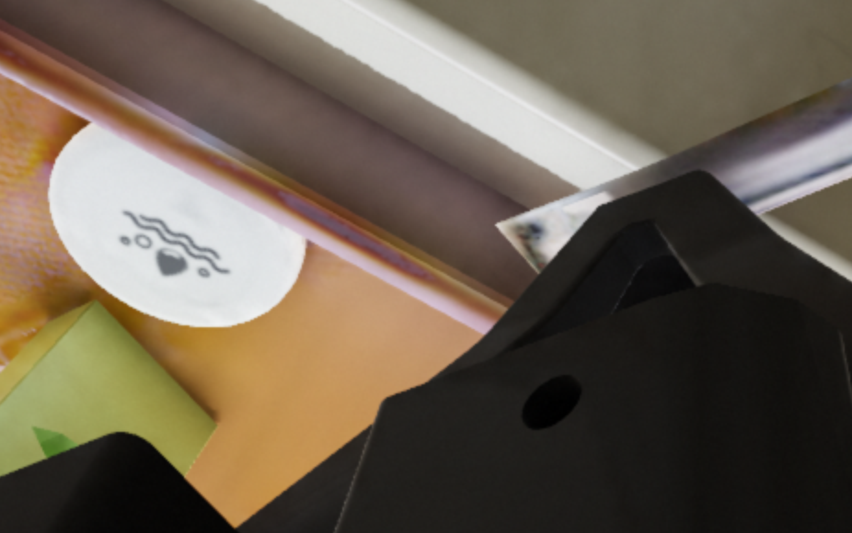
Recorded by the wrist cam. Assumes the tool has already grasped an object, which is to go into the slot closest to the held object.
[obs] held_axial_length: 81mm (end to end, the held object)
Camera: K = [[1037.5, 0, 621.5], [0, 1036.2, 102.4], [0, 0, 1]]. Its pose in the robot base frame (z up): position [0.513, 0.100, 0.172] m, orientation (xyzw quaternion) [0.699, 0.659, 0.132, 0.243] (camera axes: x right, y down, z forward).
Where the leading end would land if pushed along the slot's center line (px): (96, 443)

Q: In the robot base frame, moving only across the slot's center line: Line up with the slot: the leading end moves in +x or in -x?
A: -x
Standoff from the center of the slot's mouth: 94.7 mm
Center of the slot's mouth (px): (71, 458)
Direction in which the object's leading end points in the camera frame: [-0.85, 0.39, 0.35]

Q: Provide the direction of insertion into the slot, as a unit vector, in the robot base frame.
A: [0.44, -0.90, 0.00]

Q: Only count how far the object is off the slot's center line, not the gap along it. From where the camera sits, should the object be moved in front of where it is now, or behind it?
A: in front

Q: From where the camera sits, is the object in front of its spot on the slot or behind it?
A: behind
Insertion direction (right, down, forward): [-0.84, 0.39, 0.37]

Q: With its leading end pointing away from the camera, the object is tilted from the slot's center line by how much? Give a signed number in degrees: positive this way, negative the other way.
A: -2

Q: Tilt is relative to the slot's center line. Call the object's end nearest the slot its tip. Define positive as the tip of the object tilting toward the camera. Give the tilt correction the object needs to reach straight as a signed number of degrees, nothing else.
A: -2

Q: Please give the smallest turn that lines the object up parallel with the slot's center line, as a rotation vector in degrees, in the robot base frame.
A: [1, 1, 1]

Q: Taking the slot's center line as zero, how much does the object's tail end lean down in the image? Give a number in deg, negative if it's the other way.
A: 0
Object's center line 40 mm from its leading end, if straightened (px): (777, 162)
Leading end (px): (527, 265)

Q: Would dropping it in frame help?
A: Yes

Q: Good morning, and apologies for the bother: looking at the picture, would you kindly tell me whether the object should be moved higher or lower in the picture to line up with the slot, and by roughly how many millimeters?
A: Lower, by 0.8 mm

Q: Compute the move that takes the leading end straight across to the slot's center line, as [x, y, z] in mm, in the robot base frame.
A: [-1.9, -0.9, 5.1]
